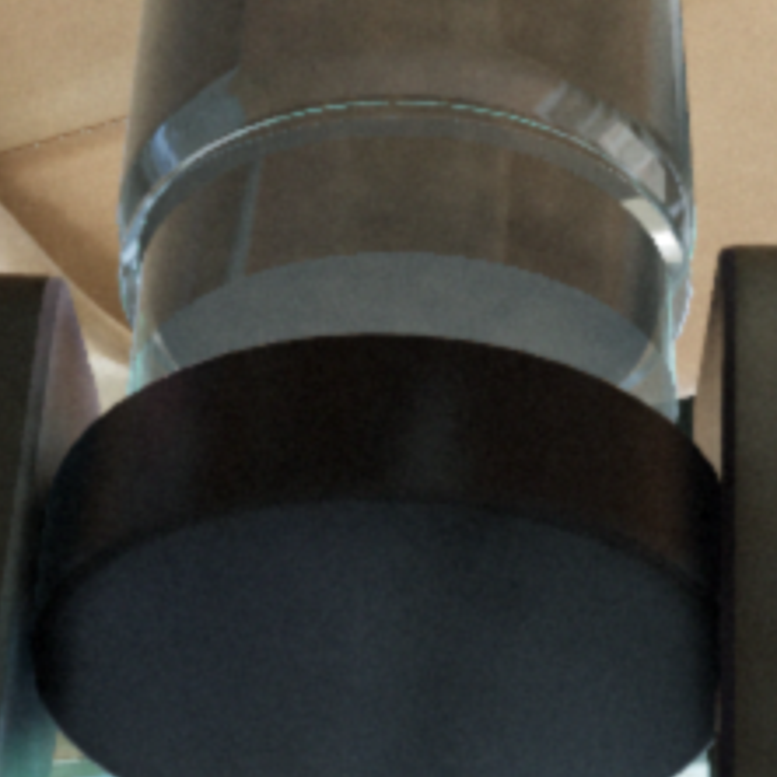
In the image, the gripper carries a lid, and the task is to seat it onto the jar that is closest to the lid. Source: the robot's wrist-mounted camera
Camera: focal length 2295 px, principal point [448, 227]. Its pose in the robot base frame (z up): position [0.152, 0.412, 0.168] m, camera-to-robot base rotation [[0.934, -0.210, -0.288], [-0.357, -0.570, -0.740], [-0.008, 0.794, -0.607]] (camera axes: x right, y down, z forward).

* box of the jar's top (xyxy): [125, 252, 677, 552]

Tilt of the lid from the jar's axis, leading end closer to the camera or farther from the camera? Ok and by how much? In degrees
3° farther

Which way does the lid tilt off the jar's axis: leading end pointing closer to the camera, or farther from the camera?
farther

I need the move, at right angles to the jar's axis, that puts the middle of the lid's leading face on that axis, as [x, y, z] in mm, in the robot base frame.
[1.4, 2.0, 0.0]
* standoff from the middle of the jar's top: 0.78 cm

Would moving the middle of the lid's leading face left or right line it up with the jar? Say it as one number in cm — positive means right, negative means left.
0.05

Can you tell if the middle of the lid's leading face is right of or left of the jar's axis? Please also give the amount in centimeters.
0.05 cm left

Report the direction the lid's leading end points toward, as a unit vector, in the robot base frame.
[-0.02, -0.06, -1.00]

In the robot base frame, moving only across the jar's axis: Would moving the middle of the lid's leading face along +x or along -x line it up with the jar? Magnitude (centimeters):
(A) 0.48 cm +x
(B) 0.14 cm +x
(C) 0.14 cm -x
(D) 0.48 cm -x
B

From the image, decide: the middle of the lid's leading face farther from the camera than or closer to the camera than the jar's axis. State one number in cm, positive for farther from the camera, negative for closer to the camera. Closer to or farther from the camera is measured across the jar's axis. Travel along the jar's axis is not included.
0.24
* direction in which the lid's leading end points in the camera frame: [0.01, -0.76, 0.65]
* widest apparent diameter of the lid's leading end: 687 px
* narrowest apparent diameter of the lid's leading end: 379 px
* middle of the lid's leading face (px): [390, 540]
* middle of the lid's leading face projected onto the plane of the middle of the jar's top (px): [393, 436]
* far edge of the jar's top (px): [398, 553]
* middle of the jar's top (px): [402, 417]

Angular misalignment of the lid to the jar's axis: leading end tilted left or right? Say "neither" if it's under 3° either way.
neither
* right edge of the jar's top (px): [678, 423]
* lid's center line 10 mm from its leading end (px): [385, 680]
